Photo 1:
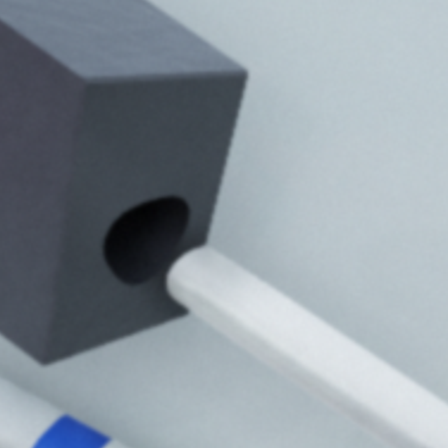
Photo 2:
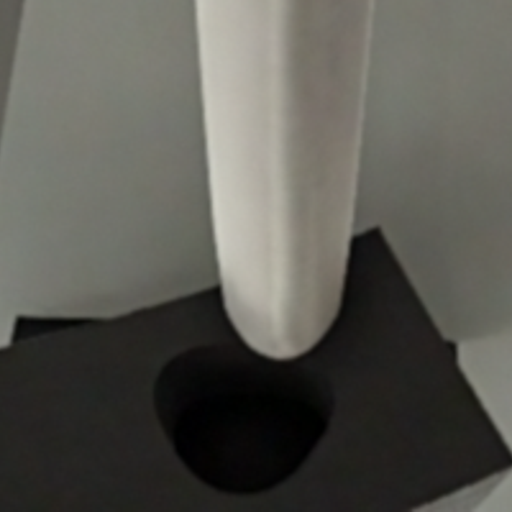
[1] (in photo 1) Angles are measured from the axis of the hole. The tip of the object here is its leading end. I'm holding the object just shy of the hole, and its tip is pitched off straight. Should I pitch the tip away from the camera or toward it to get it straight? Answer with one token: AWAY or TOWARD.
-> AWAY

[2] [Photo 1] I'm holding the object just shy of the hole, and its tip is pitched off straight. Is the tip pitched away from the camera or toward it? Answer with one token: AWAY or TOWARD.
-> TOWARD

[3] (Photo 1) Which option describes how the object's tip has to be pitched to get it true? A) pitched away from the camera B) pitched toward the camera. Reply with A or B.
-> A

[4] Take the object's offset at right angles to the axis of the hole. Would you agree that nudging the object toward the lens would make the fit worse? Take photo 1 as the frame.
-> No

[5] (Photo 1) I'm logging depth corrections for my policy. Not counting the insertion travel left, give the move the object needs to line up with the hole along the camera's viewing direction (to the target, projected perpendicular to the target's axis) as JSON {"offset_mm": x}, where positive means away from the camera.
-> {"offset_mm": -13}
